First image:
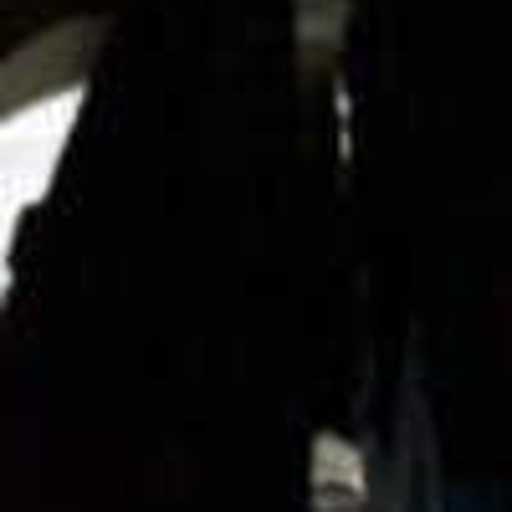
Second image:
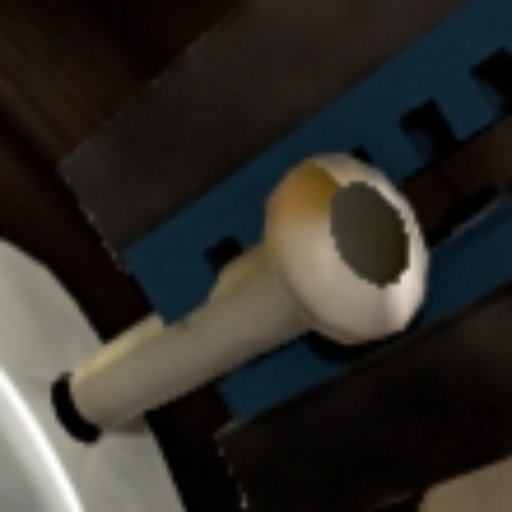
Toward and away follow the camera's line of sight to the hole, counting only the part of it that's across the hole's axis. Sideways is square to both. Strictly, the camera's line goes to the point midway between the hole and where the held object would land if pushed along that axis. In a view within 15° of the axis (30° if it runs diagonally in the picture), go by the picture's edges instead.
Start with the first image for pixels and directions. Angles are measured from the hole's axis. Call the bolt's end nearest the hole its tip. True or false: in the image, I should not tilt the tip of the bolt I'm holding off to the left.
True
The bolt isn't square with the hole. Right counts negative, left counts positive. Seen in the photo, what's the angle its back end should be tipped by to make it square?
4°
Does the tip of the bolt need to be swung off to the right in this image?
Yes.
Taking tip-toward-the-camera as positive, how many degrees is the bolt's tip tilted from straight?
17 degrees
